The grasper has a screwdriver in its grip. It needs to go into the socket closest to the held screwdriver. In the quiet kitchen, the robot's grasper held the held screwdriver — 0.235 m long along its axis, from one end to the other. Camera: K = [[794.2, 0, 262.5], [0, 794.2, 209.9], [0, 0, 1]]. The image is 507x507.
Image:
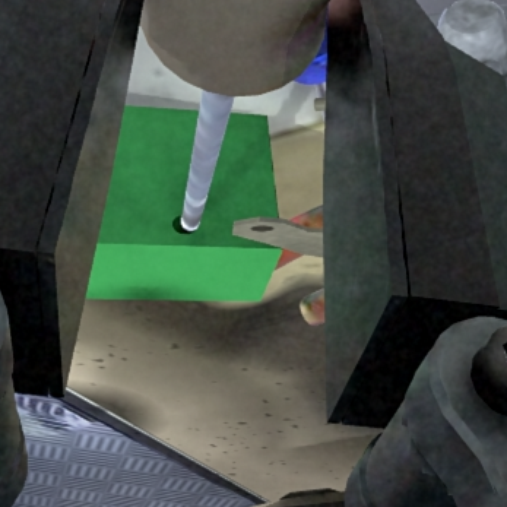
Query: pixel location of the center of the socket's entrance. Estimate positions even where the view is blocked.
(184, 224)
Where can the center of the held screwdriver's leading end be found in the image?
(190, 222)
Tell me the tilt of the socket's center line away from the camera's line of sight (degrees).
33°
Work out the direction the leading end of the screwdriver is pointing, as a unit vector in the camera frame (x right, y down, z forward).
[-0.15, 0.21, 0.97]
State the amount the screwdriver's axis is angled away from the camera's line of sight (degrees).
12°
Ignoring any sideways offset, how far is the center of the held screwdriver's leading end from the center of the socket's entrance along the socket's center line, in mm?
2.0 mm
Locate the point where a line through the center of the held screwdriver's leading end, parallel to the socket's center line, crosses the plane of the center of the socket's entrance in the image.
(189, 225)
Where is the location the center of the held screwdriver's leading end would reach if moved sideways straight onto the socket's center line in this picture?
(185, 221)
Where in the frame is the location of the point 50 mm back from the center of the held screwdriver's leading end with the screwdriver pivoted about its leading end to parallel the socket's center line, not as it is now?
(216, 115)
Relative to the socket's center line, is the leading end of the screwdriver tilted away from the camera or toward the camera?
Away
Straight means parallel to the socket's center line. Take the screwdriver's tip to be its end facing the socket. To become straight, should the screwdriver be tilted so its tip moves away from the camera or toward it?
It should be tilted so its tip moves toward the camera.
